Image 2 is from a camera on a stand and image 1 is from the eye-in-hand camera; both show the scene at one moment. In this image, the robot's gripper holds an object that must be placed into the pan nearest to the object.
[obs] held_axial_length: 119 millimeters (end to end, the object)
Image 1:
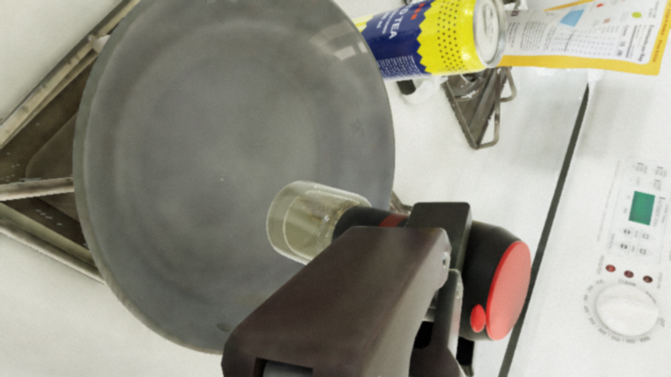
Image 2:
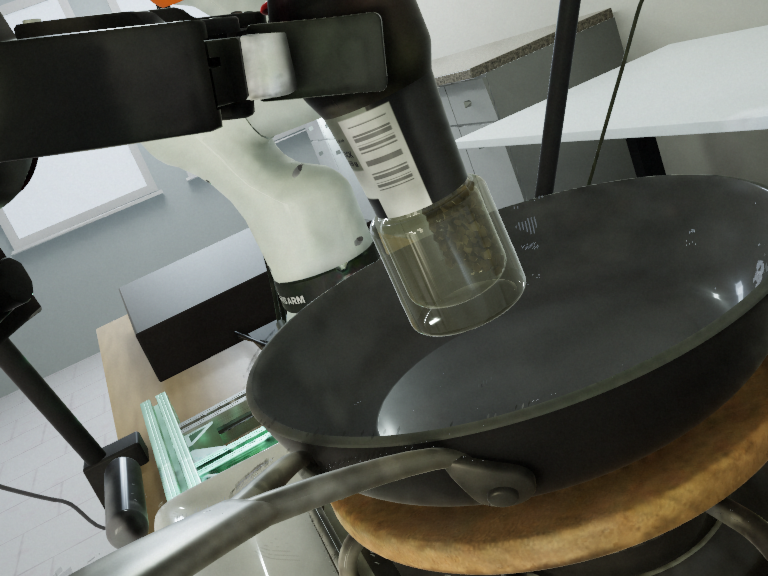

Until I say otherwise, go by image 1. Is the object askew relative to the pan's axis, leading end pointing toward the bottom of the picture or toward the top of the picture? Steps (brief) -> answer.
Leading end at [295, 217]
50 mm back along its center line: [363, 241]
If it were straight, that would be at [365, 231]
The difference has a component of 9.6 px toward the bottom of the picture
At about 2.11 px/mm, that's 9.6 / 2.11 = 4.5 mm
Its rear end leans asin(4.5 / 50) = 5° that way, so its leading end points toward the top of the picture
=> up
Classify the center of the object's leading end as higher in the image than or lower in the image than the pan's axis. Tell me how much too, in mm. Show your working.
Leading end at [295, 217], pan at [288, 167]
Gap along the axis ≈ 4.0 mm
Pushed straight in, it lands at [290, 216]
Its miss has a component of 48.1 px toward the bottom of the picture
Scale that way ≈ 1.79 px/mm
Offset = 48.1 / 1.79 = 26.9 mm
=> 26.9 mm lower
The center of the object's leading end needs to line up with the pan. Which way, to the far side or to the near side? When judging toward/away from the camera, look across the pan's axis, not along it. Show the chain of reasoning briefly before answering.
Image 1: leading end at [295, 217], pan at [288, 167]
Image 2: leading end at [470, 305], pan at [498, 282]
Let g be the gap along the axis, d the offset away from image 1's camera, and s the offset downward in image 1
s ≈ 27.0 mm
In image 1 it looks 5.8 mm out along the axis: 0.65 g + 0.76 d - 0.07 s = 5.8
In image 2 it looks -4.6 mm out along the axis: 0.94 g - 0.21 d - 0.26 s = -4.6
Solving: g = 4.1 mm, d = 6.6 mm
=> near side
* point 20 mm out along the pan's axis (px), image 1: [313, 169]
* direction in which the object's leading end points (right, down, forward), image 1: [-0.72, -0.18, 0.67]
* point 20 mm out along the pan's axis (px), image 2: [480, 234]
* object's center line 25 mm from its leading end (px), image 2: [442, 243]
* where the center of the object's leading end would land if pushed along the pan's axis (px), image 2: [474, 315]
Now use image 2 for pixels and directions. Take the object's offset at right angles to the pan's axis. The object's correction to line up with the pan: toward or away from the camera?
Away
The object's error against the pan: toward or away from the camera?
Toward
